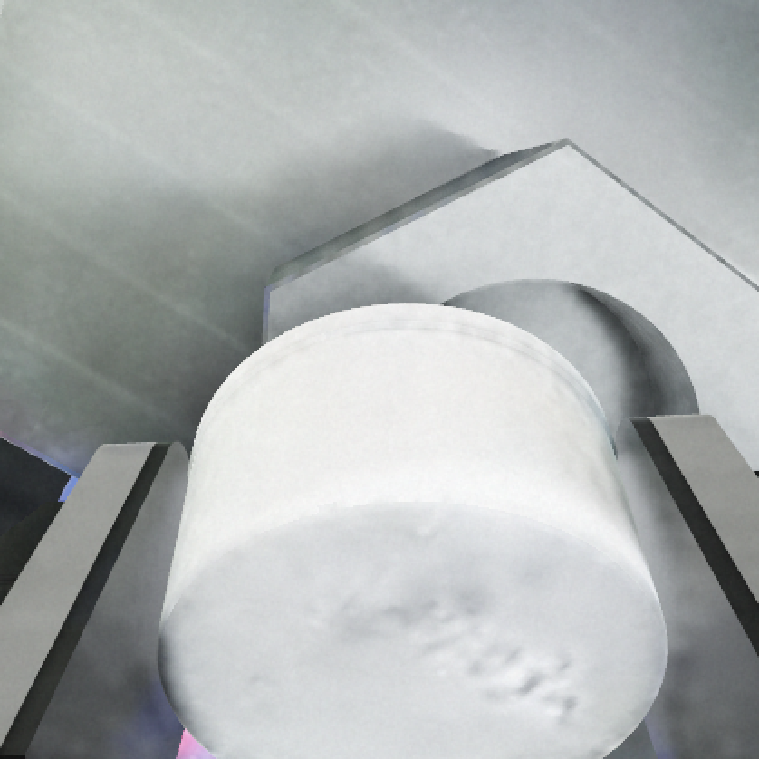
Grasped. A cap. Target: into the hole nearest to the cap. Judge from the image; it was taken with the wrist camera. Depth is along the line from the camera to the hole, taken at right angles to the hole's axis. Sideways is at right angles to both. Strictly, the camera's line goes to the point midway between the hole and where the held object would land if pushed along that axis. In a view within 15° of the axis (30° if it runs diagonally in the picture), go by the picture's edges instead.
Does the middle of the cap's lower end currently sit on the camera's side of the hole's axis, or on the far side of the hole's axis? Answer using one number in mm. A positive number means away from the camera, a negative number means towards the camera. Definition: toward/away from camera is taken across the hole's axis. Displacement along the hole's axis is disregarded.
-10.1

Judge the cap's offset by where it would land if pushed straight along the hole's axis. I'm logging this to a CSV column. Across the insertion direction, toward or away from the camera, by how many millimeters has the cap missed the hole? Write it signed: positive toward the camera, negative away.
10.1

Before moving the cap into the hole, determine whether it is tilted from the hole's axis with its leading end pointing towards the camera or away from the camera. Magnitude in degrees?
18° towards

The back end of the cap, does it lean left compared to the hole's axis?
Yes

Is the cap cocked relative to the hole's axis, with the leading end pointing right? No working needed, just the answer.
Yes

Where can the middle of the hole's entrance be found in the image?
(521, 462)

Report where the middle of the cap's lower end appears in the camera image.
(398, 486)

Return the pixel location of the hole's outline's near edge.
(432, 307)

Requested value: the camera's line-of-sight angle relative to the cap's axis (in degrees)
41

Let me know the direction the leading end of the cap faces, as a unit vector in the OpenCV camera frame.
[0.04, -0.62, 0.78]

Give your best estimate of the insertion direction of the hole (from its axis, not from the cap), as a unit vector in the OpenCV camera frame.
[-0.02, -0.28, 0.96]

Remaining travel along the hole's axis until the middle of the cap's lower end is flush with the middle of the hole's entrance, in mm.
14.4 mm

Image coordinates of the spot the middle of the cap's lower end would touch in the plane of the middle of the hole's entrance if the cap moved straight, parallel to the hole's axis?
(385, 446)

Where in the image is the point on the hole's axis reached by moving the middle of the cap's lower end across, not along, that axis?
(557, 505)
